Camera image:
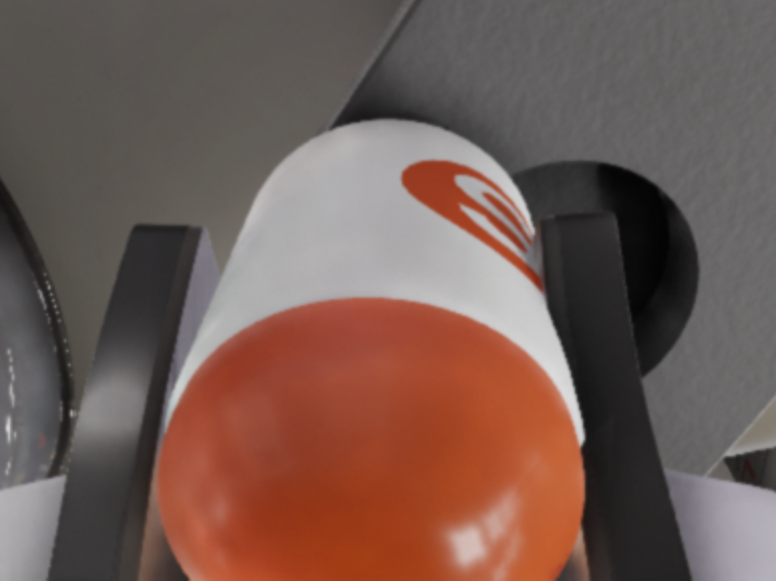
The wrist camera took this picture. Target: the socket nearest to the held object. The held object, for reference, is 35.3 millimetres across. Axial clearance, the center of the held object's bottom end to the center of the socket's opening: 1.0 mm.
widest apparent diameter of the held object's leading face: 283 px
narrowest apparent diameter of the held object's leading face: 259 px
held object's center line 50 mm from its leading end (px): (368, 517)
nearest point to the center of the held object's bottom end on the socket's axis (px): (565, 298)
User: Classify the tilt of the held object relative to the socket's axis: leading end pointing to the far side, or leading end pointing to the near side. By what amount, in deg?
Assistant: far side, 2°
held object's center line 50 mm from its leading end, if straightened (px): (370, 539)
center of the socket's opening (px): (564, 295)
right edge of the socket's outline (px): (698, 261)
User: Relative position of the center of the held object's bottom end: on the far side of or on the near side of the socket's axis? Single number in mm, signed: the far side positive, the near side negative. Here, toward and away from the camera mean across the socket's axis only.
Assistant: -10.9
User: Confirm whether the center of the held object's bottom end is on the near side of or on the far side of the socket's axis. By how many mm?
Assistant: near side, 10.9 mm
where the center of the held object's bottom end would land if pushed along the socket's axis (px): (389, 252)
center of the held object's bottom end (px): (389, 255)
